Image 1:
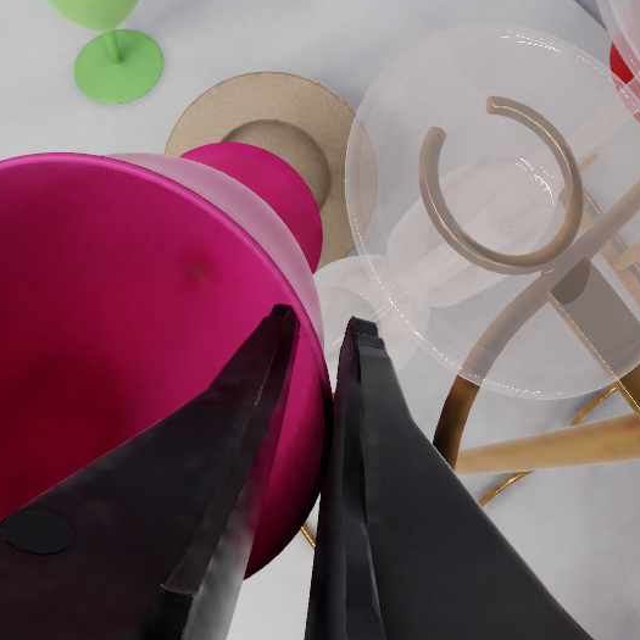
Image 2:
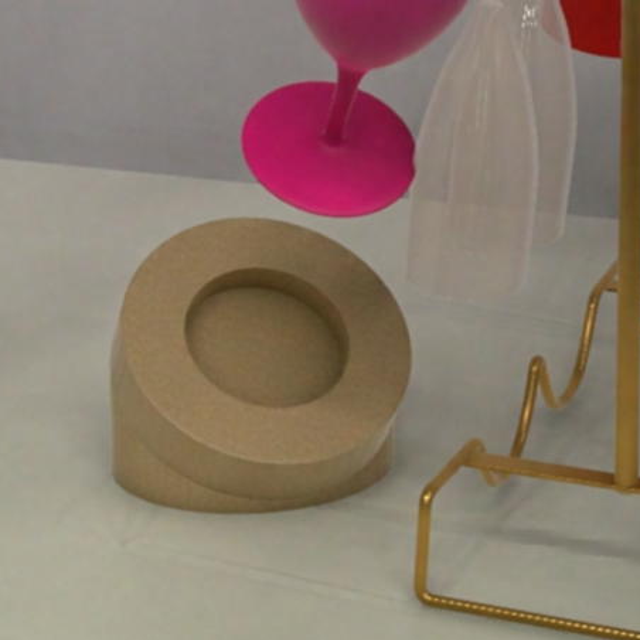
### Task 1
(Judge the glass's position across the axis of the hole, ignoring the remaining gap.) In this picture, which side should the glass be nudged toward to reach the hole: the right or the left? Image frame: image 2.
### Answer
It should be nudged toward the right.
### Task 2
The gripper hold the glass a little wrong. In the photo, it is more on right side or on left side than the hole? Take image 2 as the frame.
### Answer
Left side
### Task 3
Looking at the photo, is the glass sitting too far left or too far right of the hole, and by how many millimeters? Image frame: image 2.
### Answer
Too far left, 1.9 mm
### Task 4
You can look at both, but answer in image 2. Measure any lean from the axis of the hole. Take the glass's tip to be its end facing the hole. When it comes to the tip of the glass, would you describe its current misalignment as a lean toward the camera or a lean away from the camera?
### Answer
Toward
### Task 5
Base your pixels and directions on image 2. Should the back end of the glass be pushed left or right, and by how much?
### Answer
Right, 3°
